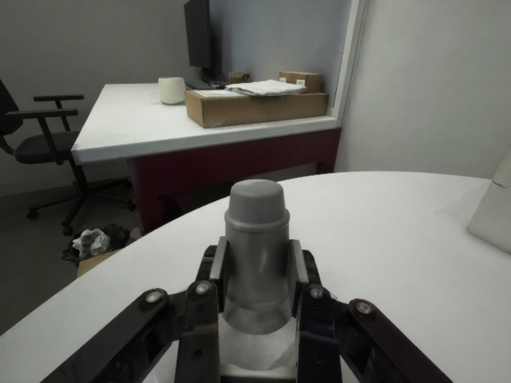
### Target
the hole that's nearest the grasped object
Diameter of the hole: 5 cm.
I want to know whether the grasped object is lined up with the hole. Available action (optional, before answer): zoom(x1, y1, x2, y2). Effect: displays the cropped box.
zoom(150, 130, 380, 360)
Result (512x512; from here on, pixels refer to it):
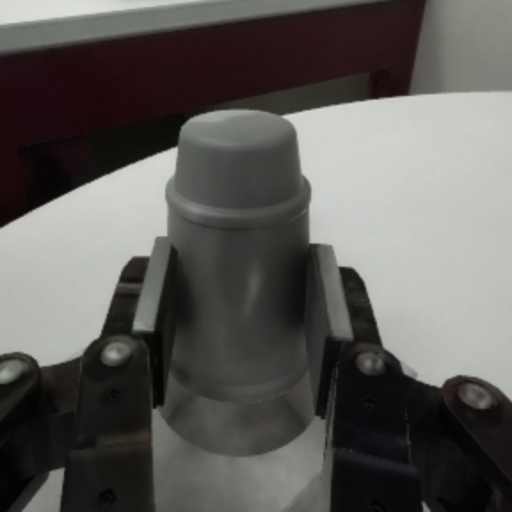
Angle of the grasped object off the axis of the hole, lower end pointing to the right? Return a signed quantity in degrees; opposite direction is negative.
1
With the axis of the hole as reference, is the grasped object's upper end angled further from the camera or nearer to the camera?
further
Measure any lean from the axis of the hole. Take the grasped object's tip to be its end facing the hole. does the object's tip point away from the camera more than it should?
no
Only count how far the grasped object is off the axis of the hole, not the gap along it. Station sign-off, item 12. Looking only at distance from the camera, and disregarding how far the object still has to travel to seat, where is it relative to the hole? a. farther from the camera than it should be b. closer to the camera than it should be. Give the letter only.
a
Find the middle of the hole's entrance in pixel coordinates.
(237, 370)
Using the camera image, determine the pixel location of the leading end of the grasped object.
(238, 345)
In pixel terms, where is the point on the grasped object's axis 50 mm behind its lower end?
(240, 189)
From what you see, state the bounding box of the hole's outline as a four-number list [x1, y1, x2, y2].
[150, 305, 324, 456]
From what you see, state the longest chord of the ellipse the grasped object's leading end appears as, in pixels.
155 px
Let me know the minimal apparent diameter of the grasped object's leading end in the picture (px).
109 px
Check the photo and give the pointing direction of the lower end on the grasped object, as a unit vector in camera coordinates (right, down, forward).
[-0.01, 0.94, 0.33]
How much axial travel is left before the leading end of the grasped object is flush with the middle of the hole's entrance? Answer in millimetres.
5.5 mm
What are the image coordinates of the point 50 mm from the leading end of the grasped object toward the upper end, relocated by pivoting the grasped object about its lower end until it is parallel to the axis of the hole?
(242, 205)
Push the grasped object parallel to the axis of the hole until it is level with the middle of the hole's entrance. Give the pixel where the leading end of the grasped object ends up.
(237, 358)
